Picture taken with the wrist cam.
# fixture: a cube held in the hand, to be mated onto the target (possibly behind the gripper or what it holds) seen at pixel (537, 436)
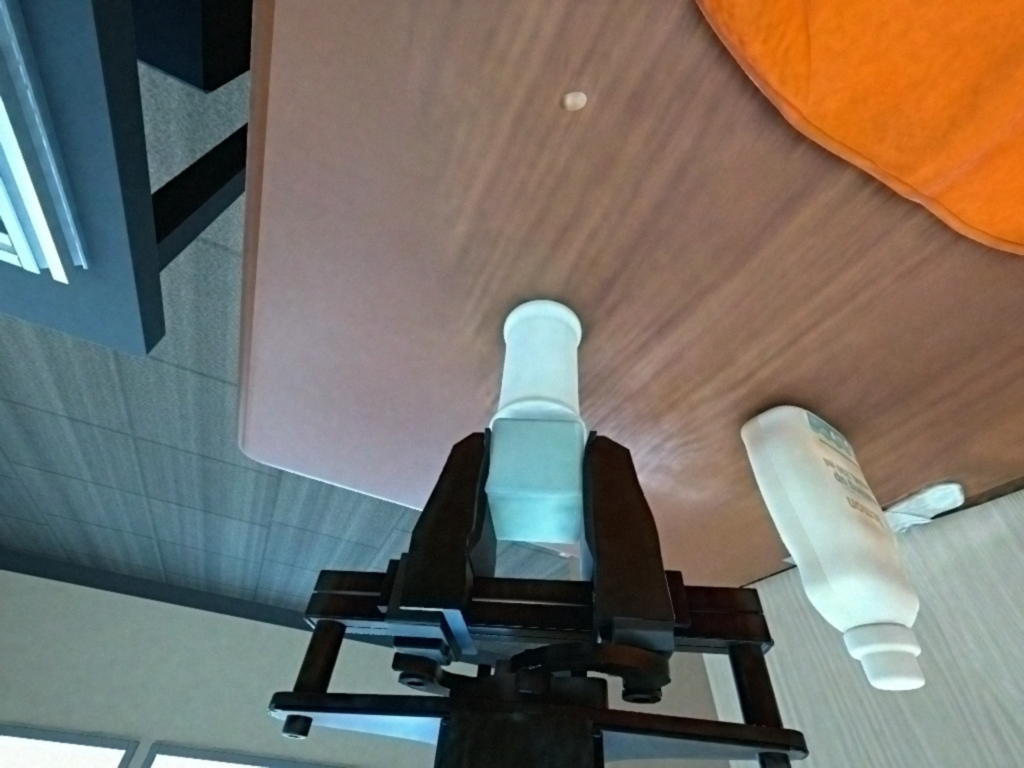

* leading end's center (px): (537, 443)
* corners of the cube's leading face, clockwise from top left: (492, 414), (583, 417), (577, 469), (497, 465)
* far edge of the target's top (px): (535, 464)
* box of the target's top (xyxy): [488, 404, 586, 464]
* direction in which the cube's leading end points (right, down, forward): [0.07, -0.72, 0.69]
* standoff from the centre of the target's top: 4 mm
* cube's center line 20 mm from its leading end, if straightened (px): (534, 505)
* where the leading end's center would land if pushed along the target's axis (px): (538, 432)
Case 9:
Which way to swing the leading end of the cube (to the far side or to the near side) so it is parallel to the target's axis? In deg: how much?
near side, 1 degree
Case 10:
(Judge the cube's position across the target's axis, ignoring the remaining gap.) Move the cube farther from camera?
Yes
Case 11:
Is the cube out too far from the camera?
No
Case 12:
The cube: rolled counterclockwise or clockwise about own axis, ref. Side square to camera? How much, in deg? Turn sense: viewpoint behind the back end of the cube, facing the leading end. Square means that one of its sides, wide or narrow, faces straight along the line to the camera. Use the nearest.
counterclockwise, 1 degree
